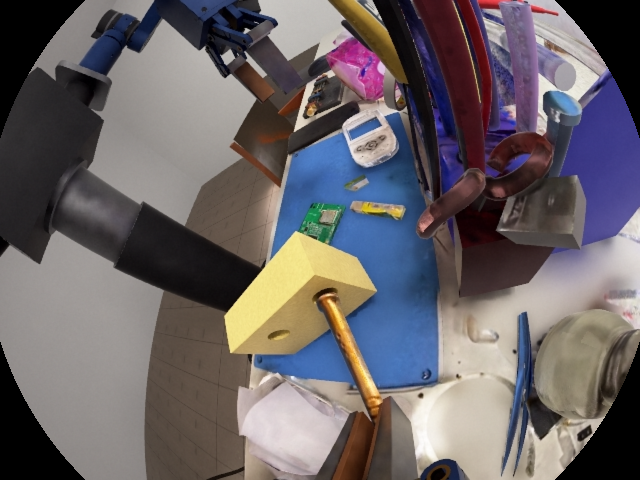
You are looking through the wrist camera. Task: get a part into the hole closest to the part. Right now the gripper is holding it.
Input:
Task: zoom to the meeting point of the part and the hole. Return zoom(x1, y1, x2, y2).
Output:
zoom(270, 250, 410, 390)
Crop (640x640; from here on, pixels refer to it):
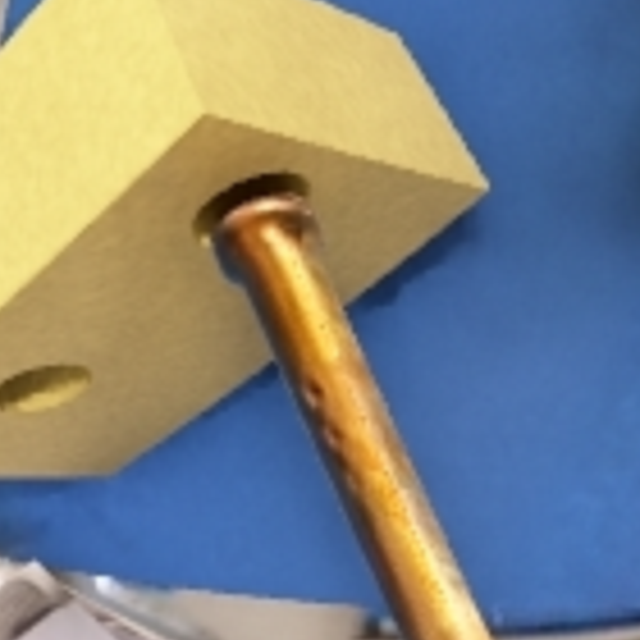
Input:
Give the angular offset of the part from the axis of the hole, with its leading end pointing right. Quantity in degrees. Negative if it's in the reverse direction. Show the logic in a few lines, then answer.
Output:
Leading end at (258, 219)
50 mm back along its center line: (402, 545)
If it were straight, that would be at (408, 545)
The difference has a component of 4.8 px left
At about 8.46 px/mm, that's 4.8 / 8.46 = 0.6 mm
Its tail end leans asin(0.6 / 50) = 1° that way, so its leading end points right
Answer: 1
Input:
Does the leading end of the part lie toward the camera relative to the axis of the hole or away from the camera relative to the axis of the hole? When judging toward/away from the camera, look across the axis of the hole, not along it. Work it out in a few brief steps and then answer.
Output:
Leading end at (258, 219), hole at (251, 211)
Gap along the axis ≈ 5.4 mm
Pushed straight in, it lands at (244, 188)
Its miss has a component of 23.1 px toward the camera
Scale that way ≈ 3.3 px/mm
Offset = 23.1 / 3.3 = 7.0 mm
Answer: Toward
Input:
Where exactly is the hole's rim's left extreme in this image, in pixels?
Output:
(192, 236)
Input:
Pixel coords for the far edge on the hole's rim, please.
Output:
(263, 237)
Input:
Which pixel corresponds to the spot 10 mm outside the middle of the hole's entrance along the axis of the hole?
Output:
(276, 266)
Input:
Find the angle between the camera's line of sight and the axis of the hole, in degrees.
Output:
62 degrees
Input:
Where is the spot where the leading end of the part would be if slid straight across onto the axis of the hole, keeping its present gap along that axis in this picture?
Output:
(264, 240)
